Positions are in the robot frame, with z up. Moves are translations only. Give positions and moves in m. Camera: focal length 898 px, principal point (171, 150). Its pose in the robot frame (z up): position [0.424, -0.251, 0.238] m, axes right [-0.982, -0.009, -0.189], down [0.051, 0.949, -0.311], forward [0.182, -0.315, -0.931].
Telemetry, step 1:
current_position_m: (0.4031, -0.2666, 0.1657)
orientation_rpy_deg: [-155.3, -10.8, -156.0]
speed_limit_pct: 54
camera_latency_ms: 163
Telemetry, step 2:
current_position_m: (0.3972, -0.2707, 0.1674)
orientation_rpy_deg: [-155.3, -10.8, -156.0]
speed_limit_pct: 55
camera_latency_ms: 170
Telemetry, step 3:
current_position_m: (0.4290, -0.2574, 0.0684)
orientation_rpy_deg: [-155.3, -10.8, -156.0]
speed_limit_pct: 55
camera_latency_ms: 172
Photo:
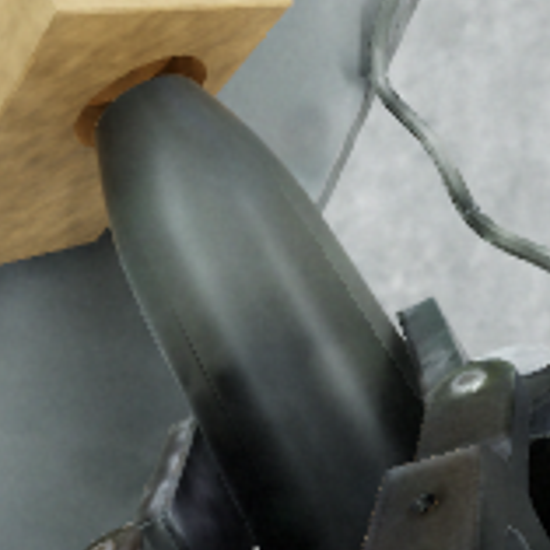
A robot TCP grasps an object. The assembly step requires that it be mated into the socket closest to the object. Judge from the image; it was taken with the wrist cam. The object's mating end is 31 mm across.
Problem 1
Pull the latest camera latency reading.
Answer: 172 ms
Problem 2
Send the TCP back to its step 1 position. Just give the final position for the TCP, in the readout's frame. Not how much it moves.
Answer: (0.4031, -0.2666, 0.1657)
